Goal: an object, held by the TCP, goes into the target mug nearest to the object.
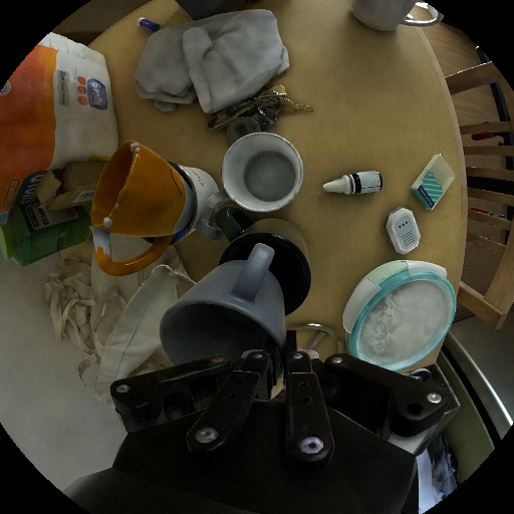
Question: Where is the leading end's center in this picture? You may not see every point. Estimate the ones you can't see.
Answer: (243, 295)

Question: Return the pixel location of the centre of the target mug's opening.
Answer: (262, 281)

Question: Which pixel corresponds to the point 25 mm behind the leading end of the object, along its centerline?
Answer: (238, 309)

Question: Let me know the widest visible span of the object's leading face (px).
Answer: 76

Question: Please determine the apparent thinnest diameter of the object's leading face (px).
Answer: 64

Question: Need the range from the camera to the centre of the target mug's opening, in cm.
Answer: 20.6 cm

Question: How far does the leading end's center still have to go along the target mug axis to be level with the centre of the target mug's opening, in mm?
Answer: 7.7 mm

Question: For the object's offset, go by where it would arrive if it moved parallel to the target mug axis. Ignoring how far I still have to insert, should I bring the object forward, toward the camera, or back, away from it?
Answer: I should bring it forward.
